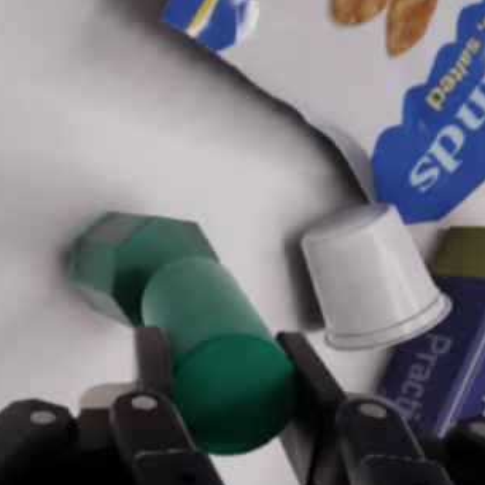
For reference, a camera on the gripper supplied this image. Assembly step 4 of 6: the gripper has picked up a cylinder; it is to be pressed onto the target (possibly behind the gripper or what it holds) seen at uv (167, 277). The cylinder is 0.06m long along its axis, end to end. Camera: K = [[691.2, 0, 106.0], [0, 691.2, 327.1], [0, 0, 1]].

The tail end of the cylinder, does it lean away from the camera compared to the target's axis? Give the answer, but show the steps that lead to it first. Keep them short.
Leading end at (191, 304)
50 mm back along its center line: (221, 370)
If it were straight, that would be at (299, 339)
The difference has a component of 53.8 px toward the camera
At about 3.46 px/mm, that's 53.8 / 3.46 = 15.5 mm
Its tail end leans asin(15.5 / 50) = 18° that way, so its leading end points away from the camera
Answer: No
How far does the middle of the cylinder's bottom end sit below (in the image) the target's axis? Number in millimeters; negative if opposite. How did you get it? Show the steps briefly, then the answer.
Leading end at (191, 304), target at (167, 277)
Gap along the axis ≈ 18.3 mm
Pushed straight on, it lands at (162, 294)
Its miss has a component of 17.7 px down in the image
Scale that way ≈ 3.12 px/mm
Offset = 17.7 / 3.12 = 5.7 mm
Answer: 5.7
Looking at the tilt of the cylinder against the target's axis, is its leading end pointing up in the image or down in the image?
Up
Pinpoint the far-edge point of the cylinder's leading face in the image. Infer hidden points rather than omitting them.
(235, 321)
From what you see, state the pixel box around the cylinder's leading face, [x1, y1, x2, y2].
[141, 255, 240, 349]
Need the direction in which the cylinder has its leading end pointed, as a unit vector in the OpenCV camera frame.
[-0.03, -0.34, 0.94]
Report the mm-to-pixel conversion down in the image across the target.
3.1
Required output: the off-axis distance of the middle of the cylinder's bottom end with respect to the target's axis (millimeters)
5.7 mm
